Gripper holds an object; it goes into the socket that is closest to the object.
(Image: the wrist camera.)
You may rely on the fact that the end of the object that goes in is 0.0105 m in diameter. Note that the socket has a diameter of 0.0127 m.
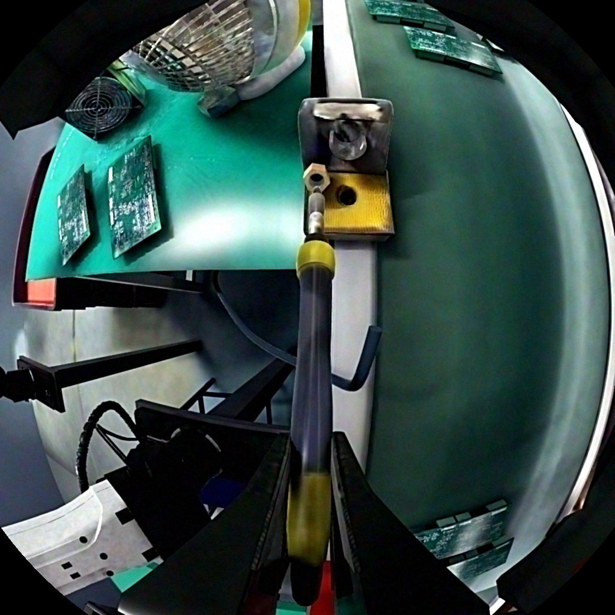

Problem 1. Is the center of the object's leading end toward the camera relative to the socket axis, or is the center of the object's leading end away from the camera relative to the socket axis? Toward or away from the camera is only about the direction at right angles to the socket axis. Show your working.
Leading end at (317, 186), socket at (316, 180)
Gap along the axis ≈ 26.5 mm
Pushed straight in, it lands at (317, 177)
Its miss has a component of 3.0 px toward the camera
Scale that way ≈ 1.14 px/mm
Offset = 3.0 / 1.14 = 2.6 mm
Answer: toward

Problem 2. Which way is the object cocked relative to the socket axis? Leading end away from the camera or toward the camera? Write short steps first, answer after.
Leading end at (317, 186)
50 mm back along its center line: (316, 230)
If it were straight, that would be at (316, 212)
The difference has a component of 19.0 px away from the camera
At about 1.58 px/mm, that's 19.0 / 1.58 = 12.0 mm
Its back end leans asin(12.0 / 50) = 14° that way, so its leading end points toward the camera
Answer: toward
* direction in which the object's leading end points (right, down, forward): [0.03, -0.84, 0.54]
